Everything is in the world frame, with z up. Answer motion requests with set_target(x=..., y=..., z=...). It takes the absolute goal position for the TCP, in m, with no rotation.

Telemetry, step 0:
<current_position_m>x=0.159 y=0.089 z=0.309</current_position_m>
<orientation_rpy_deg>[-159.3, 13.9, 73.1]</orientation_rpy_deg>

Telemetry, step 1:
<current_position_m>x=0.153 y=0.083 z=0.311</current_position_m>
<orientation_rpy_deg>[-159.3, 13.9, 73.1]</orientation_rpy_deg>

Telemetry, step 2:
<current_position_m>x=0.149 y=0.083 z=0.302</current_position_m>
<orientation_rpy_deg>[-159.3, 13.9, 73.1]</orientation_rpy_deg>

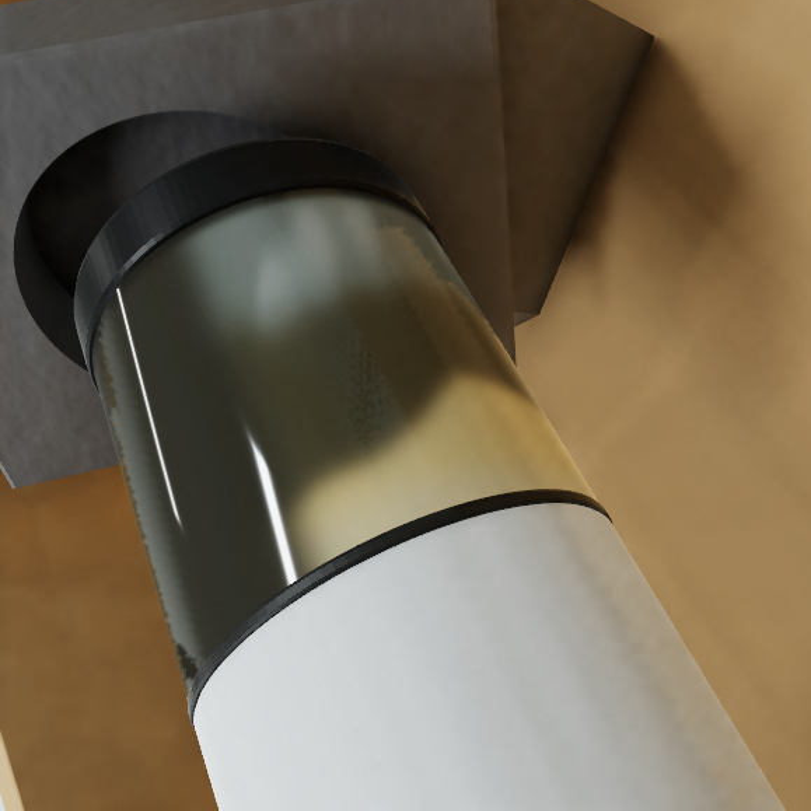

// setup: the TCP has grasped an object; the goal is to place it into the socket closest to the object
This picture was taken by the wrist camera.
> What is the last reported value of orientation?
[-159.3, 13.9, 73.1]
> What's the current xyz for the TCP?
x=0.149 y=0.083 z=0.302
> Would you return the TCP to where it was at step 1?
set_target(x=0.153, y=0.083, z=0.311)
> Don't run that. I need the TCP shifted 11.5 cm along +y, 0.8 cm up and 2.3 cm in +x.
set_target(x=0.172, y=0.198, z=0.310)
